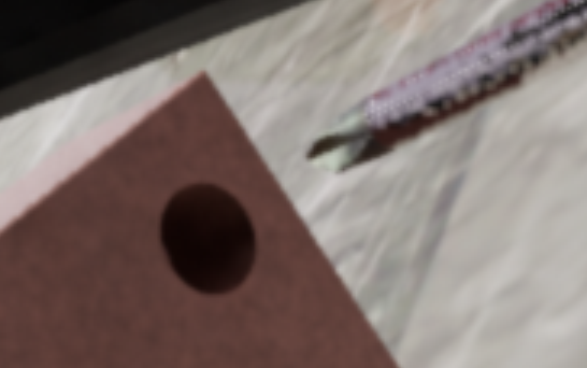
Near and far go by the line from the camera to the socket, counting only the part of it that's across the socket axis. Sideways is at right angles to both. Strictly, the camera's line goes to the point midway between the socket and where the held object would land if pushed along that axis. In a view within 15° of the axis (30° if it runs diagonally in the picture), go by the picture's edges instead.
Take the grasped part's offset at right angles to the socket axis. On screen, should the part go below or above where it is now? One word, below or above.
below
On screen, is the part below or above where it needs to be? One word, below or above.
above
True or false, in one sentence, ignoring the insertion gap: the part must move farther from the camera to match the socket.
True, it must move farther from the camera.
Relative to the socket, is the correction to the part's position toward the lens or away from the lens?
Away from the lens
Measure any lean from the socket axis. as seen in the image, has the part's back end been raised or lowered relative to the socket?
it's been raised.
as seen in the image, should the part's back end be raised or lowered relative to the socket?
it should be lowered.
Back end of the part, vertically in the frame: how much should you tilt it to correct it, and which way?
3°, down
